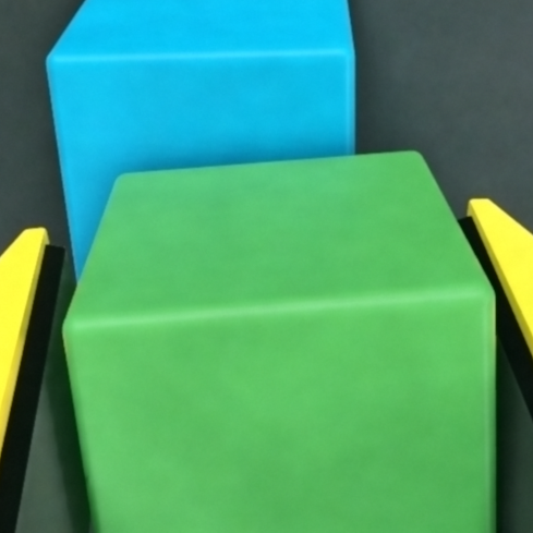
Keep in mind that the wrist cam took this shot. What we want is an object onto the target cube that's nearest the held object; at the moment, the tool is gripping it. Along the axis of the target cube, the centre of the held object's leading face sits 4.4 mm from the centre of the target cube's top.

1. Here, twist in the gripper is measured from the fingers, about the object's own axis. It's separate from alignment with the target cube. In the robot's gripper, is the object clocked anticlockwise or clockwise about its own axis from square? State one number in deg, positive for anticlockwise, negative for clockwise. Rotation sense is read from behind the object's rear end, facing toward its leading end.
1

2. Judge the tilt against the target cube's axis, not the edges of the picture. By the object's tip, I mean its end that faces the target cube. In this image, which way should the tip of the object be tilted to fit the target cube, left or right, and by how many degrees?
Right, 2 degrees

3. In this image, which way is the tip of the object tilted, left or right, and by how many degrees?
Left, 2 degrees

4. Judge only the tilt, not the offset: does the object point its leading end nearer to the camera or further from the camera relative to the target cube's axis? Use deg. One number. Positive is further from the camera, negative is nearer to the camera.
8

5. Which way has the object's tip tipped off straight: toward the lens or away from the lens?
Away from the lens, by 8°.

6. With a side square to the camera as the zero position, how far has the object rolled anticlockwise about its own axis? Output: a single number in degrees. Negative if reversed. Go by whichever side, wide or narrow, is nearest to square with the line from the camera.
0

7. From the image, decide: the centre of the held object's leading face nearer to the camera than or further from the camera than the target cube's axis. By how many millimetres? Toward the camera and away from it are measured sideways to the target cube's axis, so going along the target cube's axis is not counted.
further, 9 mm

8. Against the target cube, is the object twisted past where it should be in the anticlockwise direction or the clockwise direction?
anticlockwise

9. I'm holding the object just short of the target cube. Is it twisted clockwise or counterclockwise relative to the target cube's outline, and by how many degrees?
Counterclockwise, 2 degrees.
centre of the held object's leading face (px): [279, 296]
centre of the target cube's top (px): [207, 190]
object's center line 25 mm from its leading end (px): [290, 449]
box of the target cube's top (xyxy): [40, 47, 356, 314]
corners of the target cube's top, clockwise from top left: [40, 54], [356, 47], [355, 310], [77, 314]
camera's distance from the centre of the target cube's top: 9.8 cm
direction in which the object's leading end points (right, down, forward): [-0.04, -0.29, 0.96]
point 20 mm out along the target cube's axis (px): [186, 307]
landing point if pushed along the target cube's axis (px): [280, 272]
